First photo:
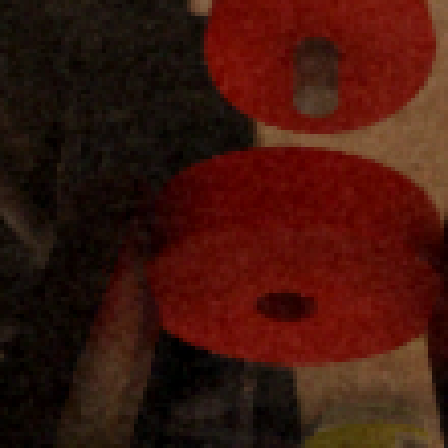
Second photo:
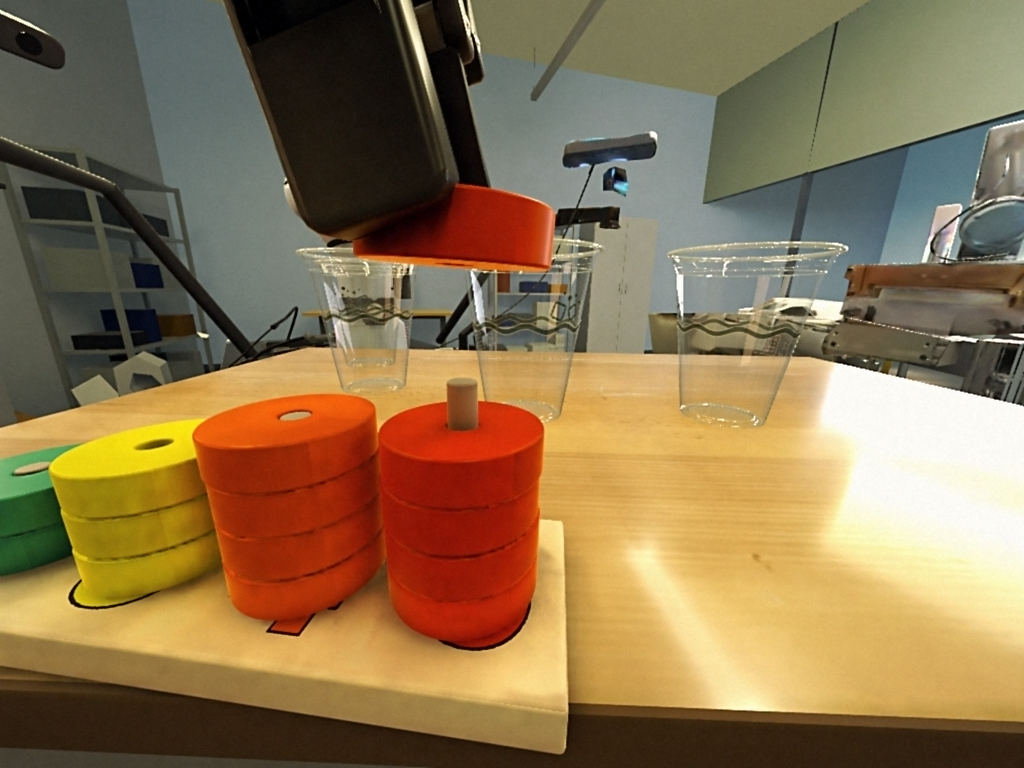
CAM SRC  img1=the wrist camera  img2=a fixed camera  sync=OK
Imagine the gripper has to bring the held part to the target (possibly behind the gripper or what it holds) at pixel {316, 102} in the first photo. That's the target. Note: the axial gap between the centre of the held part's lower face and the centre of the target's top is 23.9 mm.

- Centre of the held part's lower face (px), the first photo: (294, 236)
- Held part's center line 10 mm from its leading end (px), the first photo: (291, 307)
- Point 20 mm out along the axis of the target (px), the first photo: (316, 211)
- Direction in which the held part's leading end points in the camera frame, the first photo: [0.02, -0.76, 0.65]
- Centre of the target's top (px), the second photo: (462, 380)
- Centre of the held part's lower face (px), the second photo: (456, 264)
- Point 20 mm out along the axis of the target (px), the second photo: (460, 286)
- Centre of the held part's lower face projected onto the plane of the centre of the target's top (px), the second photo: (458, 383)
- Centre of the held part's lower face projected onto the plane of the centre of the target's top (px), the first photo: (297, 102)
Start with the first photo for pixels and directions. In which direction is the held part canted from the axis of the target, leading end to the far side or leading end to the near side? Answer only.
Near side
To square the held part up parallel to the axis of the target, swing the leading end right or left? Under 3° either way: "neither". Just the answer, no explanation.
neither
